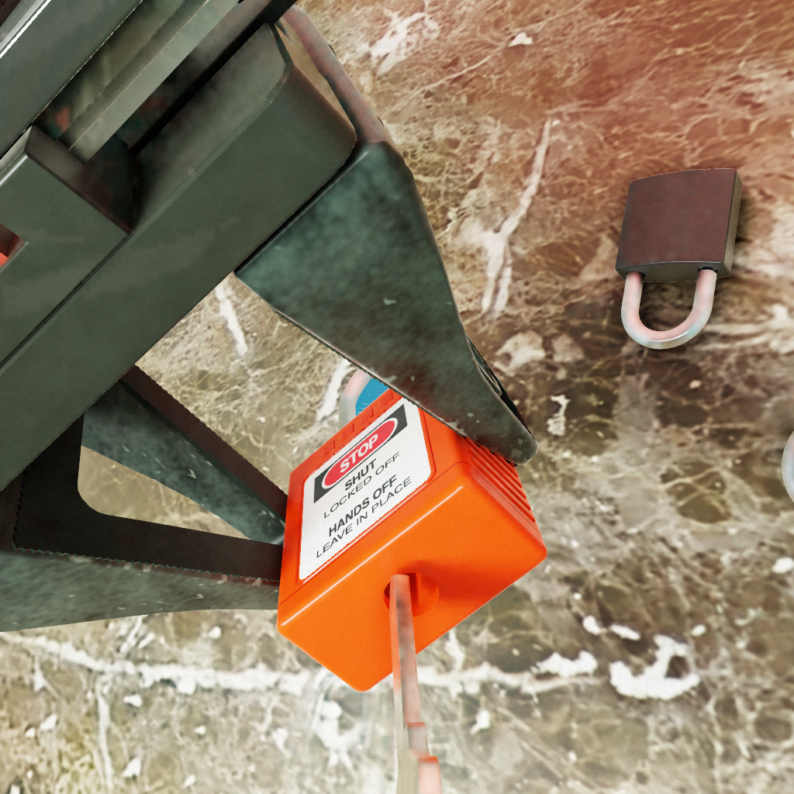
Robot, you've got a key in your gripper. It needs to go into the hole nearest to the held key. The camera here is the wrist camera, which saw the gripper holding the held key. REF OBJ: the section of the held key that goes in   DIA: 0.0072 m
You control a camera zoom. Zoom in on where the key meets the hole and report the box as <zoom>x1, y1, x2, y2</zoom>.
<zoom>290, 480, 540, 730</zoom>
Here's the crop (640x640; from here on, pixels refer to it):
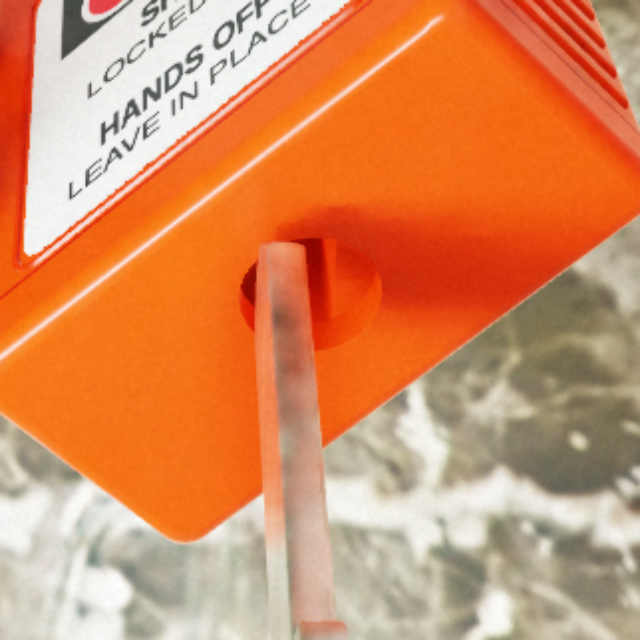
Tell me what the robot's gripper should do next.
Swing the key's back end 3.8 deg towards the camera, pivoting on its leading end. Move the key 0.2 cm right and 0.4 cm away from the camera. Then push it straight in.
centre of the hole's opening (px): (310, 295)
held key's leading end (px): (277, 257)
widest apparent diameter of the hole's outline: 143 px
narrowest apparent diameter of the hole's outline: 113 px
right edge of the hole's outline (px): (381, 285)
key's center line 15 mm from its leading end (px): (291, 460)
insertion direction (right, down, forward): [-0.07, -0.44, 0.90]
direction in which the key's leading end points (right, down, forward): [-0.05, -0.50, 0.87]
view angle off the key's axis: 42.4 deg
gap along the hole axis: 0.1 cm
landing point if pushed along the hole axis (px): (275, 247)
